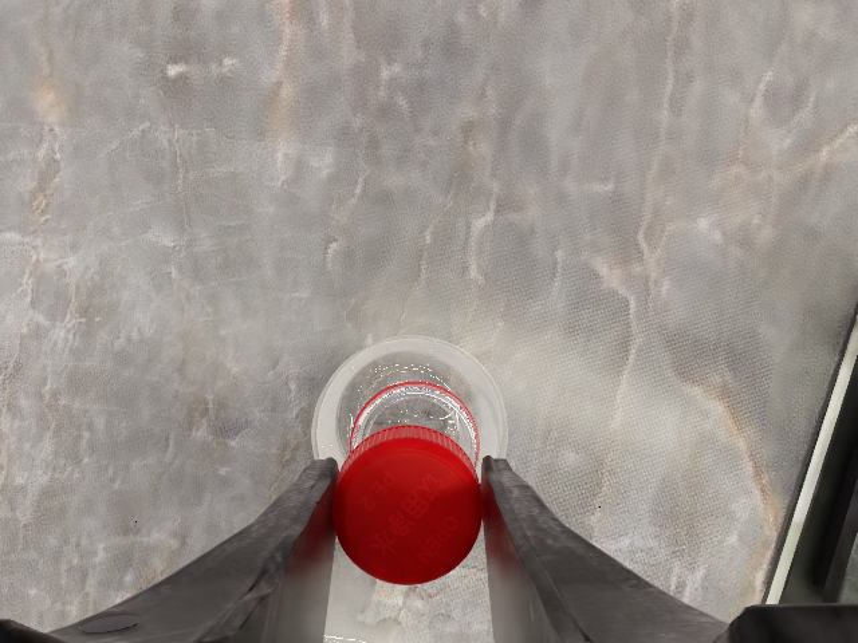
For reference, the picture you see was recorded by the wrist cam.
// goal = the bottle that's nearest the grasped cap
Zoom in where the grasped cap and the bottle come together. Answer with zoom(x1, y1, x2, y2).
zoom(230, 253, 620, 643)
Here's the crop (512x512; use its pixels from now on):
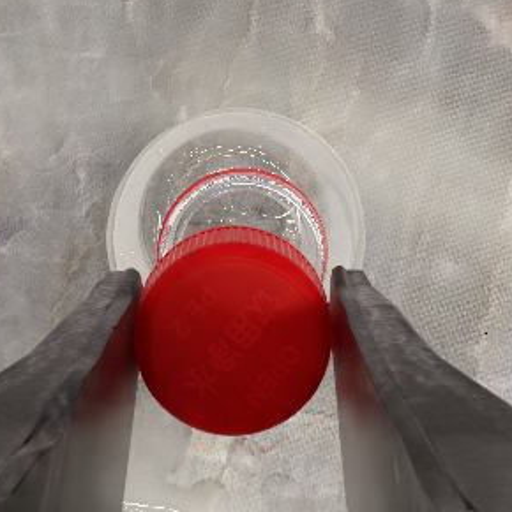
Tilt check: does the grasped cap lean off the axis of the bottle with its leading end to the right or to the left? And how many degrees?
1° right
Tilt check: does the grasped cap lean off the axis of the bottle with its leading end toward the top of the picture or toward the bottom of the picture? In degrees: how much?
9° up
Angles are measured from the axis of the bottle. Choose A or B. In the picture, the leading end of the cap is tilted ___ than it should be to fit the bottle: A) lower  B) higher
B
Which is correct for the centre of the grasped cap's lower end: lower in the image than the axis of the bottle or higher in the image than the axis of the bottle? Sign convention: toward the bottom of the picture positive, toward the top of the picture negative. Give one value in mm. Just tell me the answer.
+8.8
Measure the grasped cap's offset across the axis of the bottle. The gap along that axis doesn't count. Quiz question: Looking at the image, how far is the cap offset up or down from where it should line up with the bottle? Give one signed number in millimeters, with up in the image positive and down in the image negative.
-8.8 mm
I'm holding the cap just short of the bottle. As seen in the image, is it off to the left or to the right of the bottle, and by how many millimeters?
To the left, 1.6 mm
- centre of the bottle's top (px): (244, 258)
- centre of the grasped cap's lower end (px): (233, 319)
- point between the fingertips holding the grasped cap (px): (232, 266)
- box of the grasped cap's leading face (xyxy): [137, 225, 328, 412]
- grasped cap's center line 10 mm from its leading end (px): (233, 340)
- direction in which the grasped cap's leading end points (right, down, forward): [-0.03, -0.06, 1.00]
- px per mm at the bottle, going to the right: 6.5
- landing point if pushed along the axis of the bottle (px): (233, 316)
